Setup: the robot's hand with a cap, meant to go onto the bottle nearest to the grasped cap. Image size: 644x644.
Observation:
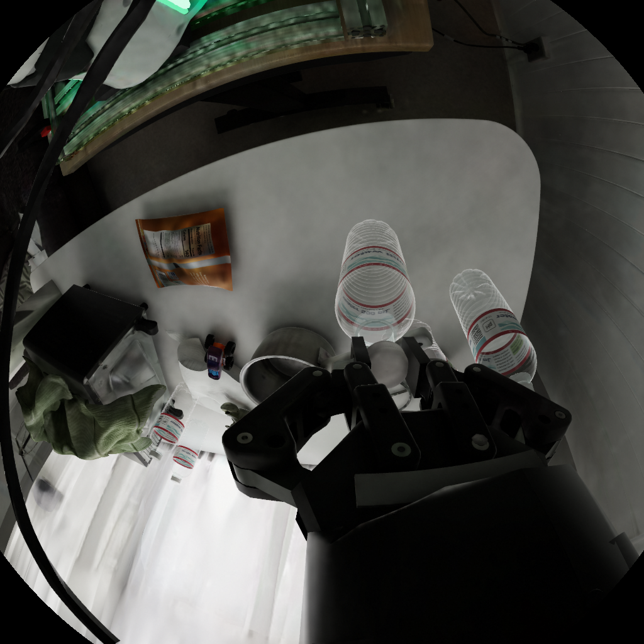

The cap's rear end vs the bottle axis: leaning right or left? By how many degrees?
Right, 9 degrees
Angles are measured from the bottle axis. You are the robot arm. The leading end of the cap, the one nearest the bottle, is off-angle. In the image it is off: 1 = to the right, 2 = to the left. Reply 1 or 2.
2
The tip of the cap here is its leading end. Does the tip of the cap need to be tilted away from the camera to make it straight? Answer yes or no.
no
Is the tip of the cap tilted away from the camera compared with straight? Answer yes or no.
yes
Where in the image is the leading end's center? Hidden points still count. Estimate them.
(383, 361)
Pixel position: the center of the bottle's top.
(375, 337)
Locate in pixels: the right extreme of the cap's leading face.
(405, 359)
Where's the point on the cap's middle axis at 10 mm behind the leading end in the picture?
(386, 369)
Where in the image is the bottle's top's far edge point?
(376, 352)
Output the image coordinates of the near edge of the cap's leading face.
(381, 340)
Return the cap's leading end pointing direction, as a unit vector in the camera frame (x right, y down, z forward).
[0.03, -0.31, 0.95]
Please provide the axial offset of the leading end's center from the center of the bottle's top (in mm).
22.1 mm
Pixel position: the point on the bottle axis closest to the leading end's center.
(376, 360)
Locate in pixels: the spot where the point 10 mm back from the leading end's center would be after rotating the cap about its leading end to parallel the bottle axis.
(383, 373)
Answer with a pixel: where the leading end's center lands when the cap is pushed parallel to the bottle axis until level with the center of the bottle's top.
(382, 337)
